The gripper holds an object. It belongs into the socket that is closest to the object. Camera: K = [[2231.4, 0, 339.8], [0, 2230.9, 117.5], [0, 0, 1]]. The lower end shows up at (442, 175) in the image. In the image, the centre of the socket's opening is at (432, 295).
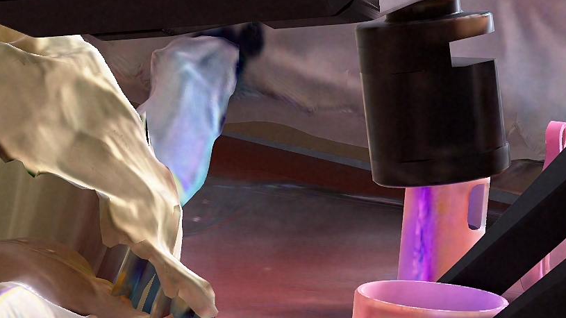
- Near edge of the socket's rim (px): (431, 309)
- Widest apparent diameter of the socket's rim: 139 px
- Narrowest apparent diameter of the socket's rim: 25 px
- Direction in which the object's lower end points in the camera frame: [0.12, 0.99, 0.11]
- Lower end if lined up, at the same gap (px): (443, 174)
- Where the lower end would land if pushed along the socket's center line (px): (431, 297)

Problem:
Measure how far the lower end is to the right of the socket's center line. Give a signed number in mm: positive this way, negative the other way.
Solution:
-0.3

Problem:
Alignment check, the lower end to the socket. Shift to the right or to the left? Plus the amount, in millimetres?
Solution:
0.3 mm right

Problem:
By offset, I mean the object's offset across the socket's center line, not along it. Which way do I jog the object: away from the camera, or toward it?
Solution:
away

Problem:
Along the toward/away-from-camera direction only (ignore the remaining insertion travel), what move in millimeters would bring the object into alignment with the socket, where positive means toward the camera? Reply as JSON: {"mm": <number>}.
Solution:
{"mm": -2.1}

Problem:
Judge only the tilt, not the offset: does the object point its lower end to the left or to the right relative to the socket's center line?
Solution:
Right
